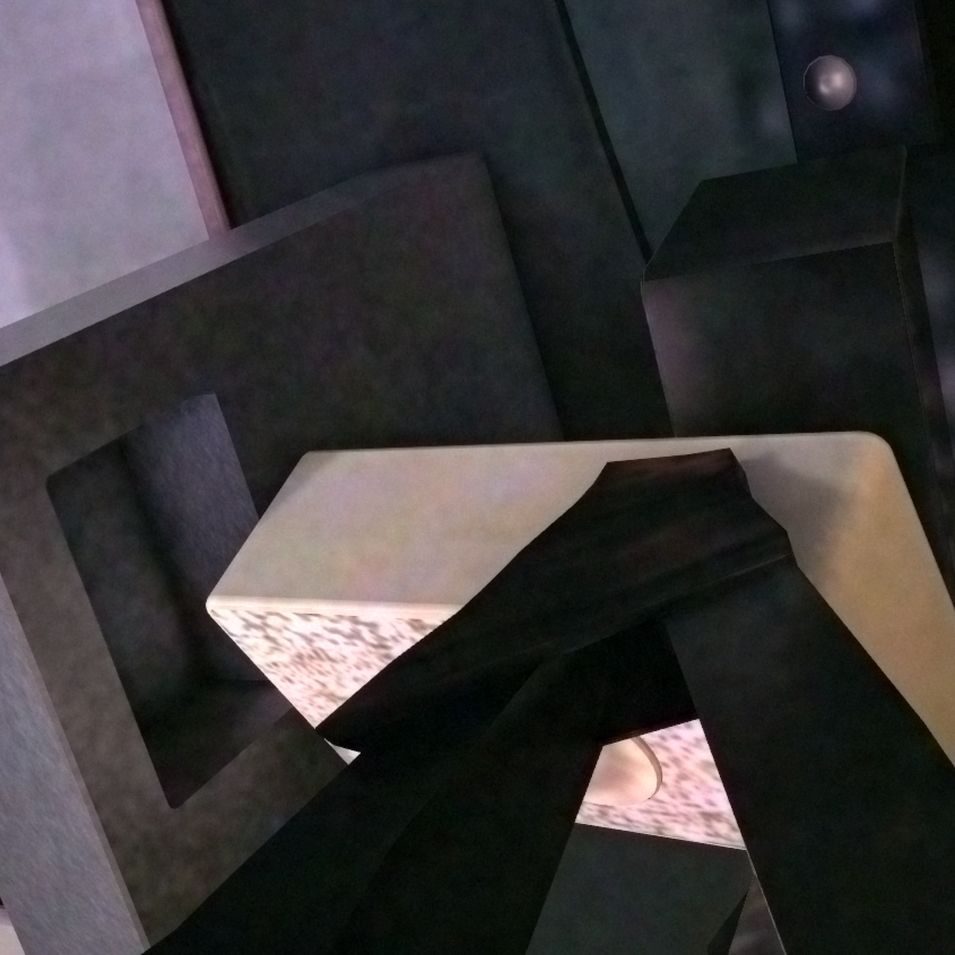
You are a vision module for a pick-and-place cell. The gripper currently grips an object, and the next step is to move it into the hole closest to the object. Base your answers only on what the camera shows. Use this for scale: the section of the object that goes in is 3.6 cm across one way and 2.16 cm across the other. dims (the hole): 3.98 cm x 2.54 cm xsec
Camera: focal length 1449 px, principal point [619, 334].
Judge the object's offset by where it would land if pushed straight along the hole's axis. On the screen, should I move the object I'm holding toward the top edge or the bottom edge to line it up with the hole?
top
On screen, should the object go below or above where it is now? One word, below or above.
above
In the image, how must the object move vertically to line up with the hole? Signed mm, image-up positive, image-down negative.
+3.4 mm
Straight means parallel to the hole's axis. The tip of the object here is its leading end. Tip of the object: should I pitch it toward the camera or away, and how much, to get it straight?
Toward, 3°
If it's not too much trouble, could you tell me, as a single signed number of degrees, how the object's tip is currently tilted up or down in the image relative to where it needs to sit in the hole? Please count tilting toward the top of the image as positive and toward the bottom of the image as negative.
+2°
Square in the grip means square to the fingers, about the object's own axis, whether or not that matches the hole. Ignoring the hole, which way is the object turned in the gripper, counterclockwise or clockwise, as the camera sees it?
It's turned counterclockwise in the gripper.
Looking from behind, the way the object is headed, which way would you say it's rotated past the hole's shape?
Counterclockwise.
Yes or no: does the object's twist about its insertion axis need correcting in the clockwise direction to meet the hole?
Yes
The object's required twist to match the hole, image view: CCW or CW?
CW
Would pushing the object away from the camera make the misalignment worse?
Yes
